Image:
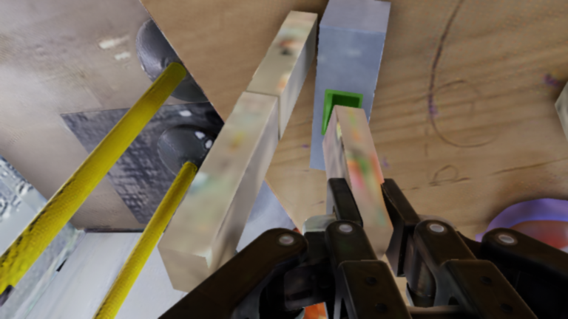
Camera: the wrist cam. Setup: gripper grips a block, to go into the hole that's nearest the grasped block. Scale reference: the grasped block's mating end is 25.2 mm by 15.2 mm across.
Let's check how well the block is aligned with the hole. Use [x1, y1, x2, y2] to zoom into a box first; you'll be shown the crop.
[240, 20, 440, 220]
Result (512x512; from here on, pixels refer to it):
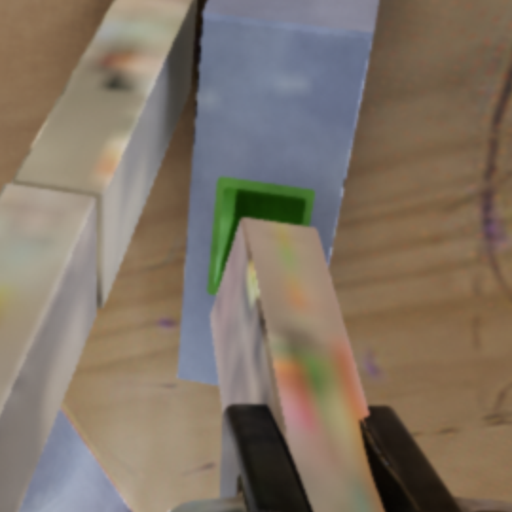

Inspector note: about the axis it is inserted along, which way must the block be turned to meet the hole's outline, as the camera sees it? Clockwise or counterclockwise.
counterclockwise

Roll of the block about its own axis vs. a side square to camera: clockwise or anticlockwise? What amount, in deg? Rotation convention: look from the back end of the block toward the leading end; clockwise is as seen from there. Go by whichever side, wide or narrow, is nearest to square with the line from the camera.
Clockwise, 24°

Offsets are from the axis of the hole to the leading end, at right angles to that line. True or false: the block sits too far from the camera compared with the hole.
False

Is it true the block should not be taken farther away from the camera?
No

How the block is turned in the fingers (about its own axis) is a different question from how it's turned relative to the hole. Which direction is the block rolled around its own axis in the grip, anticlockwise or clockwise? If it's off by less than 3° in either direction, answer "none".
Clockwise

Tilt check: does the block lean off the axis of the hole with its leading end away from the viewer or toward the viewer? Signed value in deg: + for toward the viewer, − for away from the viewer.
-5

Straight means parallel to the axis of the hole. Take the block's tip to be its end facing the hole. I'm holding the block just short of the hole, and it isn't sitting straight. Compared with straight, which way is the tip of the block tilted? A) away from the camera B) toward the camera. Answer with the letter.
A

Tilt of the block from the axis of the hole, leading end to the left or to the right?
Left

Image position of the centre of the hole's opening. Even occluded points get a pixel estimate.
(258, 245)

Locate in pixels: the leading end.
(261, 273)

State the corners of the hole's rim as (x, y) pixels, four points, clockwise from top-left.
(223, 186), (306, 198), (289, 299), (214, 286)

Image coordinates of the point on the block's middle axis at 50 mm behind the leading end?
(296, 460)

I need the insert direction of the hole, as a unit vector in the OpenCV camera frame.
[0.24, -0.68, 0.69]

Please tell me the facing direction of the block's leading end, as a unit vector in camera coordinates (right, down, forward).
[0.00, -0.66, 0.75]

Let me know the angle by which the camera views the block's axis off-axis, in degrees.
38°

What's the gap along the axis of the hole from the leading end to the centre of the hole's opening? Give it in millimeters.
11 mm

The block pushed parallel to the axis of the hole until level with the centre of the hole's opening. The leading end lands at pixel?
(269, 238)

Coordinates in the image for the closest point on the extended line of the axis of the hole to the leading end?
(249, 279)

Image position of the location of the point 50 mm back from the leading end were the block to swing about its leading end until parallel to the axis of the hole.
(216, 464)
